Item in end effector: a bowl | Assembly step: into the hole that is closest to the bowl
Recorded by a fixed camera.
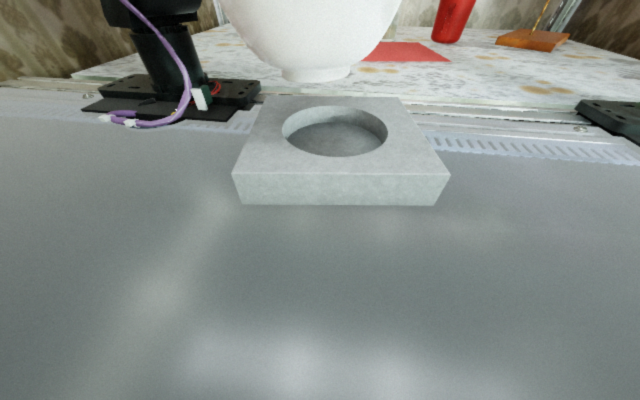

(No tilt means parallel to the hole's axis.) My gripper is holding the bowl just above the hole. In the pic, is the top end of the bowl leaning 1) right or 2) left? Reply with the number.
2
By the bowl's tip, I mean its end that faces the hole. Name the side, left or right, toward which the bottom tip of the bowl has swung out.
right
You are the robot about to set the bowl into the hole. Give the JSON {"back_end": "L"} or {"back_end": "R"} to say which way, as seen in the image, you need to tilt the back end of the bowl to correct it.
{"back_end": "R"}
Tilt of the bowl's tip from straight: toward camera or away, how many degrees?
Toward, 3.5°
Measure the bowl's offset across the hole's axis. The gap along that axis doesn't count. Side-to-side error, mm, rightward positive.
-16 mm
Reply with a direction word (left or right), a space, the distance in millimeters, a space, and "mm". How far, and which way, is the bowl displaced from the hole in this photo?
left 16 mm
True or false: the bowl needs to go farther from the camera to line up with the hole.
False
